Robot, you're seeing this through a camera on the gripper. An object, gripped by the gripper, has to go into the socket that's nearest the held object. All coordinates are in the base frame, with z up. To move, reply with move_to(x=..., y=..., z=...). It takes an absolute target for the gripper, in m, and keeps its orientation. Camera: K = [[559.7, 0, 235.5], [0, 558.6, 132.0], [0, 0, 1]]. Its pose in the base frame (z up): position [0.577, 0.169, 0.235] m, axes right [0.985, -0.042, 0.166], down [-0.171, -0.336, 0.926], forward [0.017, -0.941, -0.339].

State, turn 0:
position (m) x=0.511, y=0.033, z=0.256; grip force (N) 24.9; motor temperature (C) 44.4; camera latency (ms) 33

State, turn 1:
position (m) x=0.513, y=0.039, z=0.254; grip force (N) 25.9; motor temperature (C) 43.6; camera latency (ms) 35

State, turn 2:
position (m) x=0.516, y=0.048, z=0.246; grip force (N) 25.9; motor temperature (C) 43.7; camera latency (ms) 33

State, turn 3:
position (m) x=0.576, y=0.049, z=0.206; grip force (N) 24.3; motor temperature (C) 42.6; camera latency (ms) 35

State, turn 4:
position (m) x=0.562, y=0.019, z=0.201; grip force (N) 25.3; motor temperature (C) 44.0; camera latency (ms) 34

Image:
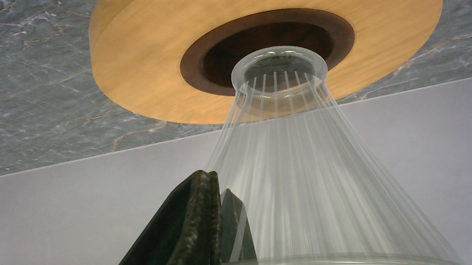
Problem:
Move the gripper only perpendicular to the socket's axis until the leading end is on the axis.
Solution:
move_to(x=0.559, y=0.021, z=0.201)
